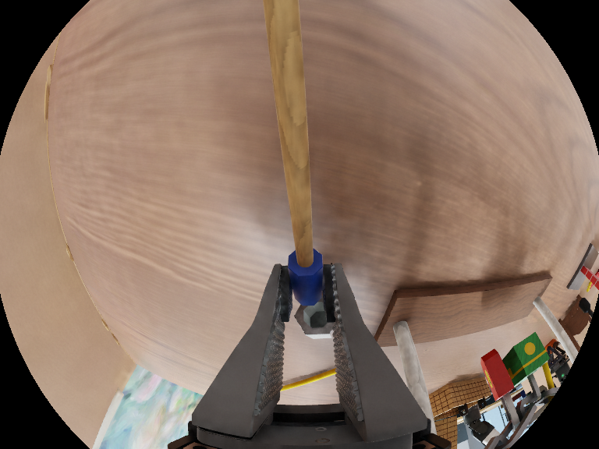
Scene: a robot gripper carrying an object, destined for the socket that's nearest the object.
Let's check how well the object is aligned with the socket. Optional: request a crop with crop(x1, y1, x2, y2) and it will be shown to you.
crop(240, 240, 360, 360)
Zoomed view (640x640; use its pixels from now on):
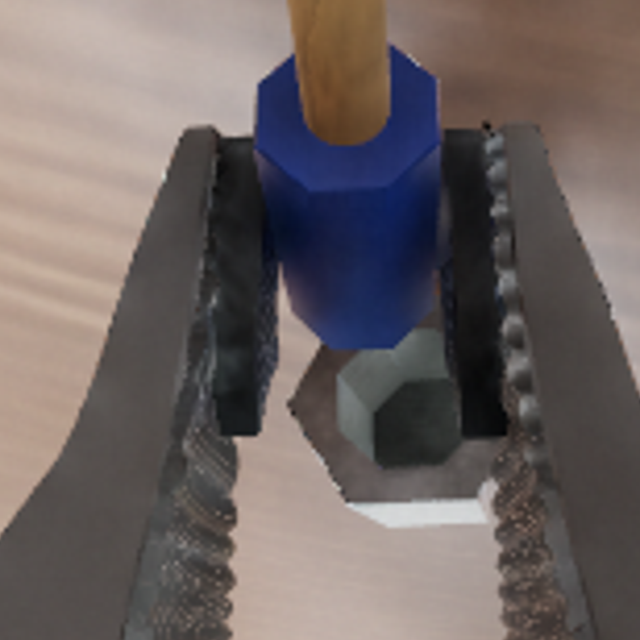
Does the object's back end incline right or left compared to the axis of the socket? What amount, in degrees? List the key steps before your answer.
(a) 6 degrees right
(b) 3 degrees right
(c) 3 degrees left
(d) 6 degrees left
Leading end at [362, 287]
30 mm back along its center line: [349, 146]
If it were straight, that would be at [315, 193]
The difference has a component of 34.2 px right
At about 11.82 px/mm, that's 34.2 / 11.82 = 2.9 mm
Its back end leans asin(2.9 / 30) = 6° that way, so its leading end points left
=> a
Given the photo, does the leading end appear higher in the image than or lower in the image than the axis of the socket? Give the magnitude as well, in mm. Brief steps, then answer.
Leading end at [362, 287], socket at [409, 398]
Gap along the axis ≈ 13.5 mm
Pushed straight in, it lands at [377, 316]
Its miss has a component of 83.7 px toward the top of the picture
Scale that way ≈ 8.22 px/mm
Offset = 83.7 / 8.22 = 10.2 mm
=> Higher, 10.2 mm
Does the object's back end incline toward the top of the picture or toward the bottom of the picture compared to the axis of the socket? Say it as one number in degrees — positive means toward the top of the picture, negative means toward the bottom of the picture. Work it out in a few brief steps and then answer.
Leading end at [362, 287]
30 mm back along its center line: [349, 146]
If it were straight, that would be at [315, 193]
The difference has a component of 47.0 px toward the top of the picture
At about 11.03 px/mm, that's 47.0 / 11.03 = 4.3 mm
Its back end leans asin(4.3 / 30) = 8° that way, so its leading end points toward the bottom of the picture
=> +8
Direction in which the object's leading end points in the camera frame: [0.07, 0.67, 0.74]
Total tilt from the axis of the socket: 10 degrees
